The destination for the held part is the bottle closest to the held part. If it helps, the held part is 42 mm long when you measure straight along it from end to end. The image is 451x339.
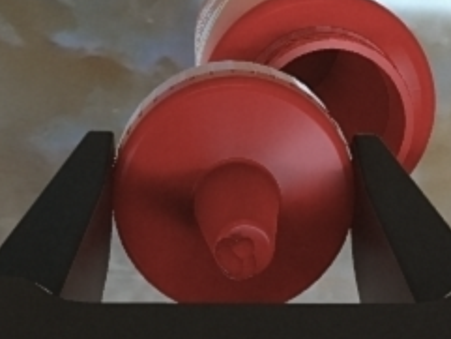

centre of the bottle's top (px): [330, 123]
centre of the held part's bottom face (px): [230, 172]
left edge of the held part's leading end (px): [114, 175]
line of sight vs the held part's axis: 16°
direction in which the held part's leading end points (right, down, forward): [-0.08, -0.08, 0.99]
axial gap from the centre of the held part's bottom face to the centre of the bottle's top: 7.2 mm
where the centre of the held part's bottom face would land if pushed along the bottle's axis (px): [228, 161]
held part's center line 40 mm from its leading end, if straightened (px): [244, 257]
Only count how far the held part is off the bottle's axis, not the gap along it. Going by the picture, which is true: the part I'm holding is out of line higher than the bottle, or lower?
lower
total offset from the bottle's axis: 19.3 mm
